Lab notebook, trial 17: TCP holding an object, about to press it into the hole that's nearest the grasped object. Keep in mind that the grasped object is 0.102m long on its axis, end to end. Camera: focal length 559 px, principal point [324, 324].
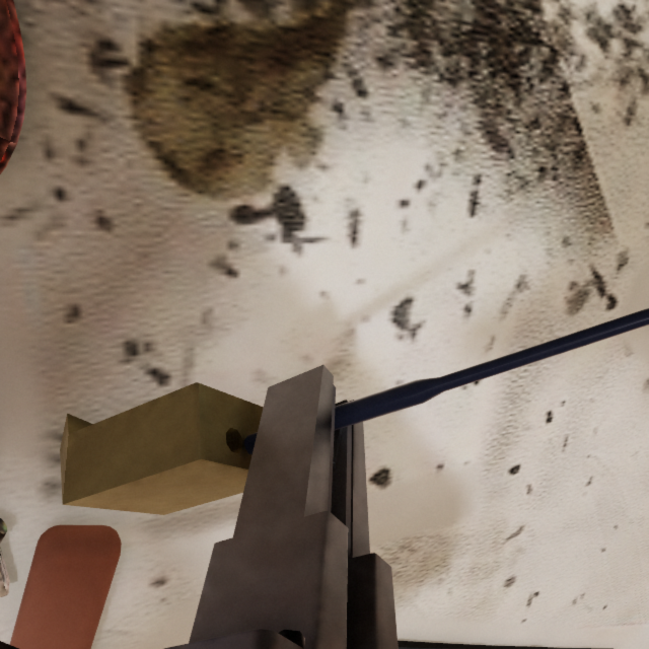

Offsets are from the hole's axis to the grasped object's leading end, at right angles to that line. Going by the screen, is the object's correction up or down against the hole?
The correction is up on the screen.

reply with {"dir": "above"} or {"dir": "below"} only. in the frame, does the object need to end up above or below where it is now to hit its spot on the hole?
{"dir": "above"}

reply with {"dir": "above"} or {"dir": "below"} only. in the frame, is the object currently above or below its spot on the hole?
{"dir": "below"}

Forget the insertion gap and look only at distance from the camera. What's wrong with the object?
Too far from the camera.

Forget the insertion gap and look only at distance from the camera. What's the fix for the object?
Move it toward the camera.

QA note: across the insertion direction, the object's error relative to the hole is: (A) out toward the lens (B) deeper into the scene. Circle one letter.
B
